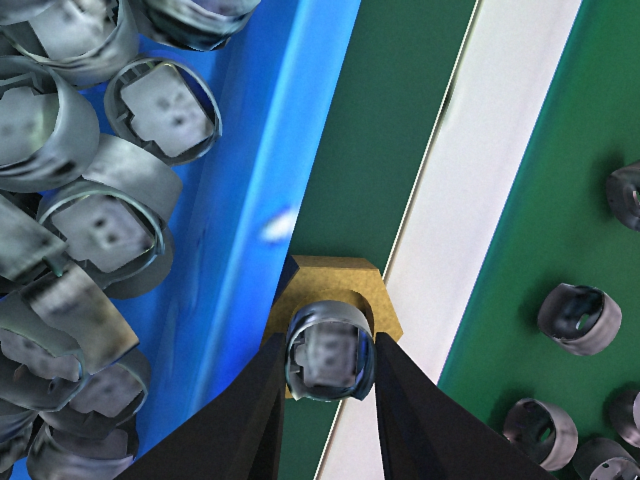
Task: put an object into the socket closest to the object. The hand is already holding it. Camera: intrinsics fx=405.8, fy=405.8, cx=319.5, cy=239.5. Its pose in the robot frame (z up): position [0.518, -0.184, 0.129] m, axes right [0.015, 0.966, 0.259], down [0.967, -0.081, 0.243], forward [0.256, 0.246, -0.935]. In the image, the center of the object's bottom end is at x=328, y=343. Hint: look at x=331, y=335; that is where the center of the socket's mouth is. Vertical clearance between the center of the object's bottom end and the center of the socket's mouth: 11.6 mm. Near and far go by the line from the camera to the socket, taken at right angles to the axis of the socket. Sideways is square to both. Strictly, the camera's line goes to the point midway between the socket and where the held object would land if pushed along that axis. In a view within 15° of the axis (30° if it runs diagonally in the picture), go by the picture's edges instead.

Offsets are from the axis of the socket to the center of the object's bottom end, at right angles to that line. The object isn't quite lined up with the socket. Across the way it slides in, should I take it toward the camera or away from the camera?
away
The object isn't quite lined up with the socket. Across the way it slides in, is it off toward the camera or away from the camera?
toward
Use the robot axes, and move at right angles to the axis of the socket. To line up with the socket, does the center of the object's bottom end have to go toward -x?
No
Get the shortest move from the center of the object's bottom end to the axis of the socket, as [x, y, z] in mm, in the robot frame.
[3.7, 4.4, 0.0]
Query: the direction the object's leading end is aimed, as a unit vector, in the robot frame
[0.03, 0.22, -0.97]
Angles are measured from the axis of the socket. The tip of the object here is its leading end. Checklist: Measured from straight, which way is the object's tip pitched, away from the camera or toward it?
The tip is pitched 7.2° away from the camera.
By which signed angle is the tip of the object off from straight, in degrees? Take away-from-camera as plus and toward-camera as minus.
+7.2°
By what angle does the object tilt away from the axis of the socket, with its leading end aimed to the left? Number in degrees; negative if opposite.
-10.7
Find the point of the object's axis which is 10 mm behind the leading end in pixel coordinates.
x=330, y=361
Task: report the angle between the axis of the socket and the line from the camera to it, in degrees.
32.1°
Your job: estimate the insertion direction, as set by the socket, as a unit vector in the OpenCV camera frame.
[-0.26, -0.24, 0.93]
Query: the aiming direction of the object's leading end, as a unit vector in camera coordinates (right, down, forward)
[-0.04, -0.23, 0.97]
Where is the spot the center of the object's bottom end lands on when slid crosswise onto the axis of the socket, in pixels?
x=342, y=352
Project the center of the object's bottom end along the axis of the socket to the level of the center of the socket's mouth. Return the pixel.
x=318, y=326
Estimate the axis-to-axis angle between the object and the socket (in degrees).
12.9°
